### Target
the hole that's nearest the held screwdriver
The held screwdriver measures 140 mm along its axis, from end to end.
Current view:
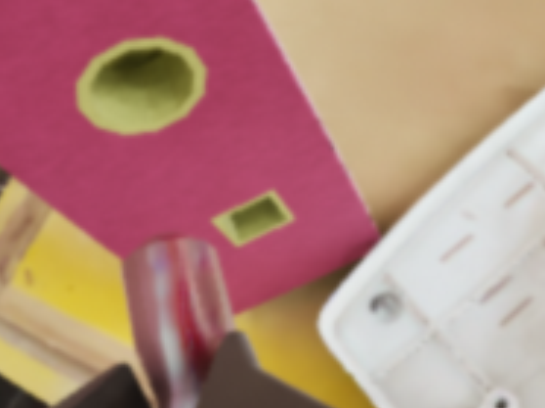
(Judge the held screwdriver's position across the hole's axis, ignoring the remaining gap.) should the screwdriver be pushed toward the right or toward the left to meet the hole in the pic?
toward the right
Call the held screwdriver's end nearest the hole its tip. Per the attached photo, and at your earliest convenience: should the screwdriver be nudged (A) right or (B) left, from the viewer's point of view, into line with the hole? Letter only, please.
A
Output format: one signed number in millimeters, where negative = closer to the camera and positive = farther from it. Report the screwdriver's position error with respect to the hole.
10
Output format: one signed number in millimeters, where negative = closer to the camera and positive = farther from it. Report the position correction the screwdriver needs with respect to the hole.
-10
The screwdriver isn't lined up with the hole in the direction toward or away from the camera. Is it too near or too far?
Too far
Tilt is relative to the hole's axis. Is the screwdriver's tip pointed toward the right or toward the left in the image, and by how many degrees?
Toward the right, 2°
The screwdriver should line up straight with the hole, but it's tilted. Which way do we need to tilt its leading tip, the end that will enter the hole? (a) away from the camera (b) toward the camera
a
